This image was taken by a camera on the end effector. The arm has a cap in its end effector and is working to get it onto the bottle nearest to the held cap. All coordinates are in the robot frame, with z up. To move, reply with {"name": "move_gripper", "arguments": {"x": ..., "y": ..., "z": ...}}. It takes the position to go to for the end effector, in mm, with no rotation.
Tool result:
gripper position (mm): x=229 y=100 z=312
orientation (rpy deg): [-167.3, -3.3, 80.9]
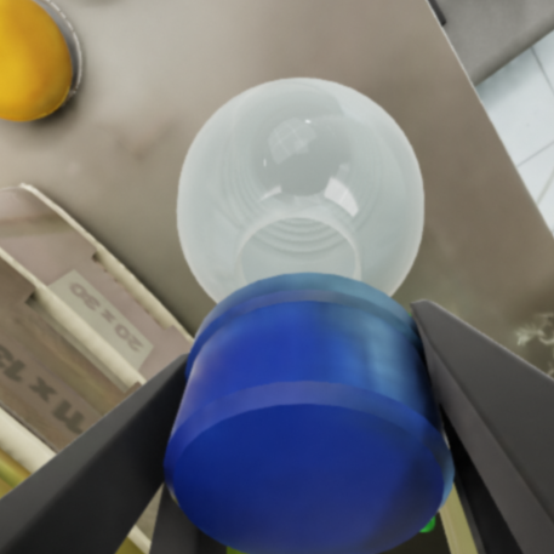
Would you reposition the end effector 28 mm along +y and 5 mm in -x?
{"name": "move_gripper", "arguments": {"x": 224, "y": 128, "z": 312}}
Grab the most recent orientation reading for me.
[-167.3, -3.3, 80.9]
